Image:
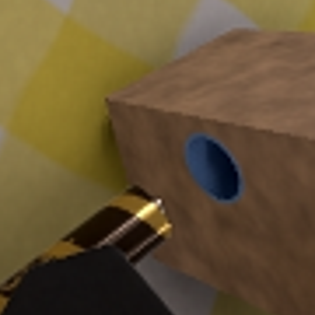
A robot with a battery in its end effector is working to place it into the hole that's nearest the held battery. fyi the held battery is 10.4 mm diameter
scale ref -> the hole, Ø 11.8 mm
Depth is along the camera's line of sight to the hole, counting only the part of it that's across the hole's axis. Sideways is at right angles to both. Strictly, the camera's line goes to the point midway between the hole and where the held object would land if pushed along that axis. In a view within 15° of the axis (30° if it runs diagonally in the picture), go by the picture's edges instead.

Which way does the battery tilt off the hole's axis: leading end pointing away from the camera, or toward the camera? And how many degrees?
toward, 13°
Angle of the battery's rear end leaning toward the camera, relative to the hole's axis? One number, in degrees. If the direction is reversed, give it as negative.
-13
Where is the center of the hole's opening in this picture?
(212, 168)
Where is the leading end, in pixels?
(157, 205)
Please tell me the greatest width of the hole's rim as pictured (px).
70 px
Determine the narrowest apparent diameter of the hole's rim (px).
40 px
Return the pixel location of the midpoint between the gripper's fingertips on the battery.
(85, 287)
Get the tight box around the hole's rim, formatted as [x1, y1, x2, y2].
[187, 137, 239, 199]
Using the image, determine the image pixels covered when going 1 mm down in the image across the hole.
6.0
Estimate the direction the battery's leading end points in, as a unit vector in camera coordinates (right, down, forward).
[0.79, -0.49, 0.36]
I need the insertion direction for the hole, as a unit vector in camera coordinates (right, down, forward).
[0.78, -0.33, 0.54]
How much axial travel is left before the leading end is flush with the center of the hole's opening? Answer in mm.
13 mm
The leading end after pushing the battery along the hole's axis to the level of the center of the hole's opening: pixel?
(208, 170)
